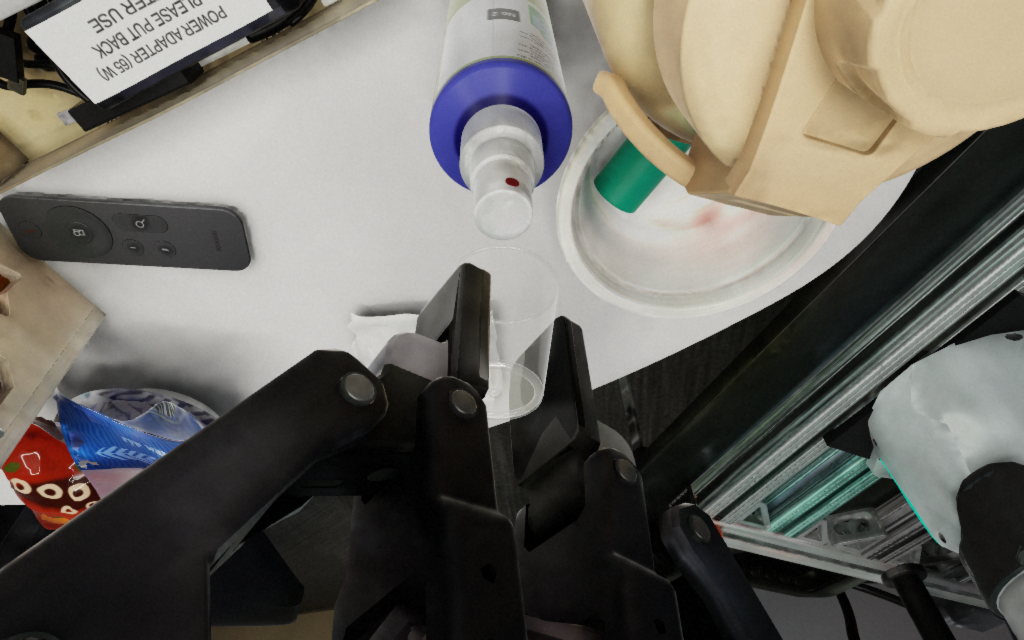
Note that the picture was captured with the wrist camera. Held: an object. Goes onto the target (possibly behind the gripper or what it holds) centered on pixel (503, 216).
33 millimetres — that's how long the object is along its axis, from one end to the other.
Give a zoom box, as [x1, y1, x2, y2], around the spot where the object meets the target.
[340, 150, 640, 450]
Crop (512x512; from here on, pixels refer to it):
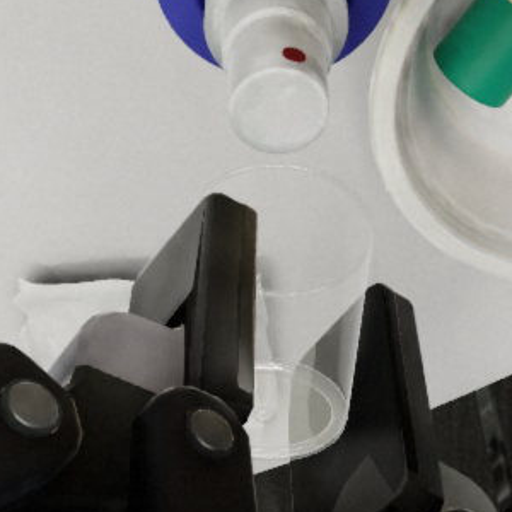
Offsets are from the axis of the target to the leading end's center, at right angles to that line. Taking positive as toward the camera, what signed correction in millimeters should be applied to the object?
-2 mm
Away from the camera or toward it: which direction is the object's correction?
Away from the camera.
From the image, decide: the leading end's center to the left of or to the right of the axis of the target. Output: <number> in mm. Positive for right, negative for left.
0
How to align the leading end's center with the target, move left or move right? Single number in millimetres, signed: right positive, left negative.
0
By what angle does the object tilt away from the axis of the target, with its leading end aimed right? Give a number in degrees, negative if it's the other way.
5
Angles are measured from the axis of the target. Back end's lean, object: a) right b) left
b
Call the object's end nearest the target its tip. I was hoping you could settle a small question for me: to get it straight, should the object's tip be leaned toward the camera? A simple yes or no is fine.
No
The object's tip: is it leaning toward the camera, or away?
toward
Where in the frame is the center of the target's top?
[278, 113]
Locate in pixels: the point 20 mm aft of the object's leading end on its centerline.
[271, 336]
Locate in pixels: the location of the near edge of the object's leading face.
[276, 159]
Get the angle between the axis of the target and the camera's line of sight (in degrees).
32
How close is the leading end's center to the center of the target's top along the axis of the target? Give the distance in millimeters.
35 mm
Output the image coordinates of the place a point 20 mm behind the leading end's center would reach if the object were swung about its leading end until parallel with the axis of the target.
[283, 325]
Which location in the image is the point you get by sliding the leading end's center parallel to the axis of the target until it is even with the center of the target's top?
[275, 103]
